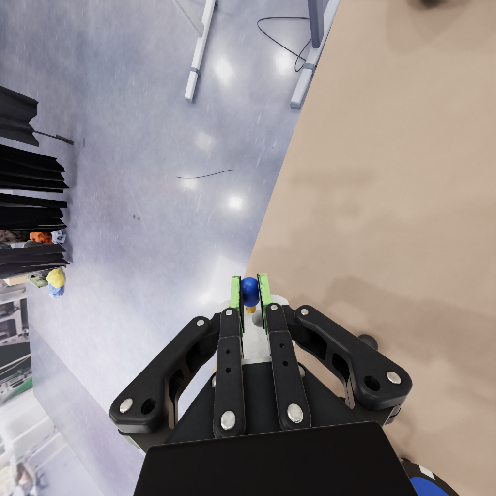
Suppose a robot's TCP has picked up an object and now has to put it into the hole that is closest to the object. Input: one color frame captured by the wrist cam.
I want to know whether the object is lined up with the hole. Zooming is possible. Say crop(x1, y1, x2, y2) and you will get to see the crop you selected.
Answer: crop(200, 250, 300, 350)
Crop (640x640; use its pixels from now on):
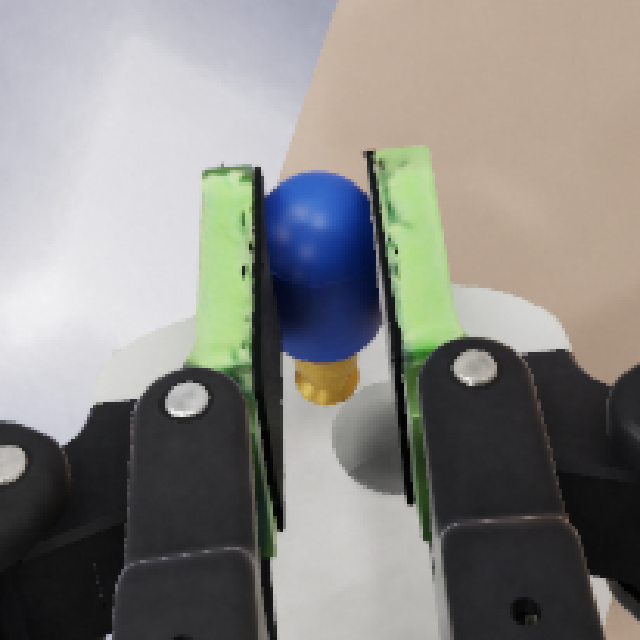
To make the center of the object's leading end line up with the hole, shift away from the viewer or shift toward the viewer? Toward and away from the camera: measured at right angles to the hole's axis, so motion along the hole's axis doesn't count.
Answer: toward
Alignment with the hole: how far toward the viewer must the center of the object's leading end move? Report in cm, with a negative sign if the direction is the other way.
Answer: 0.13
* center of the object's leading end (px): (327, 383)
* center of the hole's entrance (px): (393, 435)
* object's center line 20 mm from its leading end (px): (322, 303)
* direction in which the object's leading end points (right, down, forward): [0.05, 0.79, 0.61]
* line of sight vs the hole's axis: 31°
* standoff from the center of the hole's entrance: 1.29 cm
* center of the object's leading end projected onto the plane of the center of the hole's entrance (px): (330, 429)
